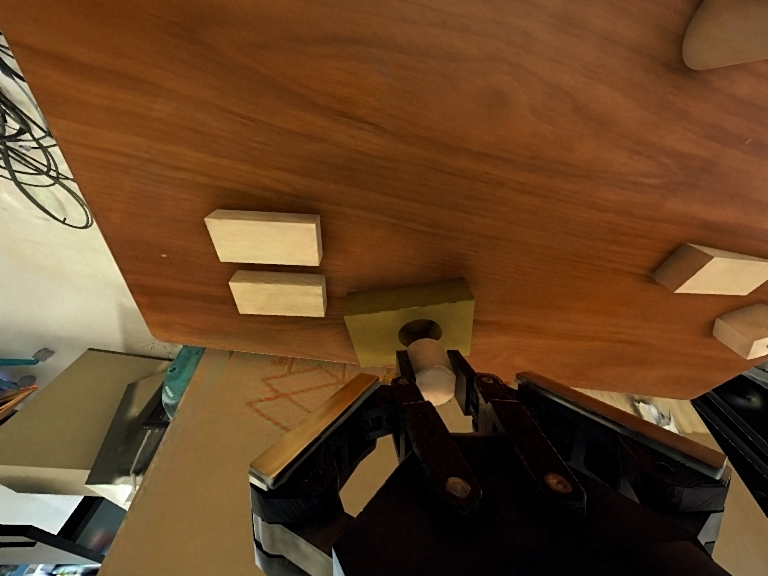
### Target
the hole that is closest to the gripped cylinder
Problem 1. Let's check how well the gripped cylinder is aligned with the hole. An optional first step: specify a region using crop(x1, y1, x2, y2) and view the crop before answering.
crop(330, 290, 480, 440)
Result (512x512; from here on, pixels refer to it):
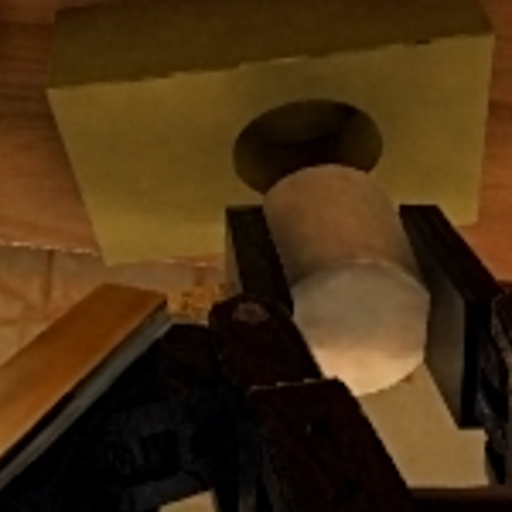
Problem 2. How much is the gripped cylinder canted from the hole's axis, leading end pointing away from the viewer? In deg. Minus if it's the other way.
16
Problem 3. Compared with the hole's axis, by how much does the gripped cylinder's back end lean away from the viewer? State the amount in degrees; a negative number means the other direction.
-16
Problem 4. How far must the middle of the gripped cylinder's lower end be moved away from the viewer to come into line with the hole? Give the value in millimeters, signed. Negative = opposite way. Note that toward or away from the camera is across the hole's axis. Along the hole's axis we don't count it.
-3.2
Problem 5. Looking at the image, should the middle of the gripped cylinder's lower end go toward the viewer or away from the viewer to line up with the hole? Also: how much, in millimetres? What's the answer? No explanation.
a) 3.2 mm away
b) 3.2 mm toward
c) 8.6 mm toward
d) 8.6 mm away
b
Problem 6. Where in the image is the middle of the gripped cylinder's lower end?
[323, 225]
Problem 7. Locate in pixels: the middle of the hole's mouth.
[307, 152]
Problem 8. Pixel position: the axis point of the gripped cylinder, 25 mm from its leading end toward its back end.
[349, 314]
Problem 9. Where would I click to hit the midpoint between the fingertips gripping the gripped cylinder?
[329, 252]
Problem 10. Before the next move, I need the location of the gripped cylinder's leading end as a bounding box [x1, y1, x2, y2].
[252, 163, 396, 284]
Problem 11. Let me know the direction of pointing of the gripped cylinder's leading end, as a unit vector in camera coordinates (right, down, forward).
[-0.03, -0.36, 0.93]
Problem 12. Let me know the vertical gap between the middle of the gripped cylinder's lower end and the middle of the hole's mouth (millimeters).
16.6 mm
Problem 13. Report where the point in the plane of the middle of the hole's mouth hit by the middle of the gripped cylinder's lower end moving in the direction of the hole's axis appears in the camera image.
[311, 162]
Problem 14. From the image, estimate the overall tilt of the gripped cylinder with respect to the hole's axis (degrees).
17°
